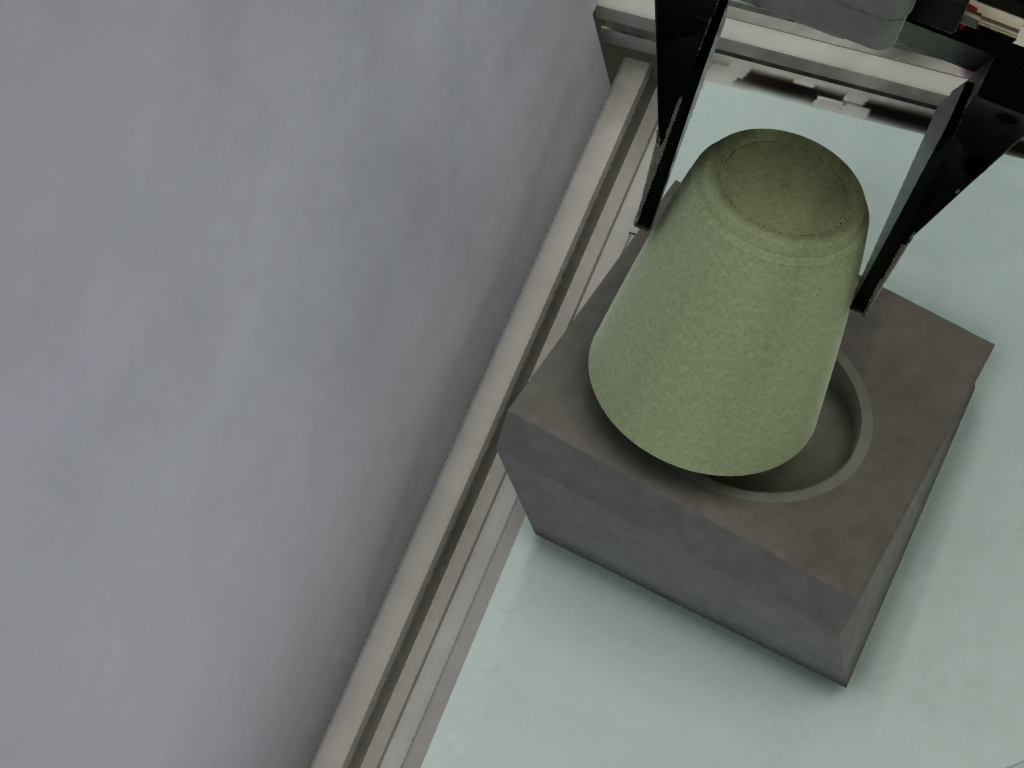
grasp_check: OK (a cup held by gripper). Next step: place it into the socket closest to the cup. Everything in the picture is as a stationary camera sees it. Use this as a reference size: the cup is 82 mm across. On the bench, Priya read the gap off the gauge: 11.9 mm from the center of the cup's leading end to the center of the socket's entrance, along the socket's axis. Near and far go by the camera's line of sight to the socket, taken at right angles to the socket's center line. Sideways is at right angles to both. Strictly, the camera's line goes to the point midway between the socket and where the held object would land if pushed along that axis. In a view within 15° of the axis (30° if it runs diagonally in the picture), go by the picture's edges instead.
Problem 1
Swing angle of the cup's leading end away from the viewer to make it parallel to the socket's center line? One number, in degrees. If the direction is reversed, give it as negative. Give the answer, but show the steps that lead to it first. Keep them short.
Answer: If it were straight, the cup would be seen about 42° from end-on
It's seen about 44° from end-on
Its back end leans 44 - 42 = 2° away from the viewer, so its leading end points toward the viewer
Answer: 2
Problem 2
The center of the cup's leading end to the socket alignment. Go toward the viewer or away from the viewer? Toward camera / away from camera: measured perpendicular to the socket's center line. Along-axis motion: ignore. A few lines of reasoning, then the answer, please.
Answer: Leading end at (703, 383), socket at (748, 397)
Gap along the axis ≈ 11.9 mm
Pushed straight in, it lands at (695, 404)
Its miss has a component of 27.1 px toward the viewer
Scale that way ≈ 2.12 px/mm
Offset = 27.1 / 2.12 = 12.8 mm
Answer: away
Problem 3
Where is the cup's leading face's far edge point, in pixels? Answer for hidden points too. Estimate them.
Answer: (736, 307)
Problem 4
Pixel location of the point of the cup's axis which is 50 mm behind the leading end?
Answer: (744, 285)
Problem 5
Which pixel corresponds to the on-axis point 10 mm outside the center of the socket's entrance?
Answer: (755, 379)
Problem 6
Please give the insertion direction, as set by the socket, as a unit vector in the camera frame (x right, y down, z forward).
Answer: [-0.19, 0.62, 0.76]
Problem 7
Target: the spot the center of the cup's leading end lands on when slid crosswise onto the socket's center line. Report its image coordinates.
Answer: (757, 375)
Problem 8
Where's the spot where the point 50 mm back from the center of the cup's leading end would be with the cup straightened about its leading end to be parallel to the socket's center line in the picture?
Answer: (742, 287)
